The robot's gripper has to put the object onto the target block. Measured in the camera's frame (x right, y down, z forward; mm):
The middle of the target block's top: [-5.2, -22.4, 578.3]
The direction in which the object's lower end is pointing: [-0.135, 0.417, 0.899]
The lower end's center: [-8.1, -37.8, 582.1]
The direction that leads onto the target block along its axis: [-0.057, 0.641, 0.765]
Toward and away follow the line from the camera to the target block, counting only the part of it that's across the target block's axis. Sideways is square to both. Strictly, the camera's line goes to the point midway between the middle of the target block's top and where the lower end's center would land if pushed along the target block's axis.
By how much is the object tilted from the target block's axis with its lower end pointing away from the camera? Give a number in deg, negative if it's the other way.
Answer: 15

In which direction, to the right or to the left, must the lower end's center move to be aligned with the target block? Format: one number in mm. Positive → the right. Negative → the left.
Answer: 3.9

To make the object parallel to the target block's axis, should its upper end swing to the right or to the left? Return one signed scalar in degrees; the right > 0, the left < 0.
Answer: -5

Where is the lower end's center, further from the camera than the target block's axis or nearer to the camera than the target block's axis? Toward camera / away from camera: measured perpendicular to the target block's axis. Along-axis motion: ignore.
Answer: Further
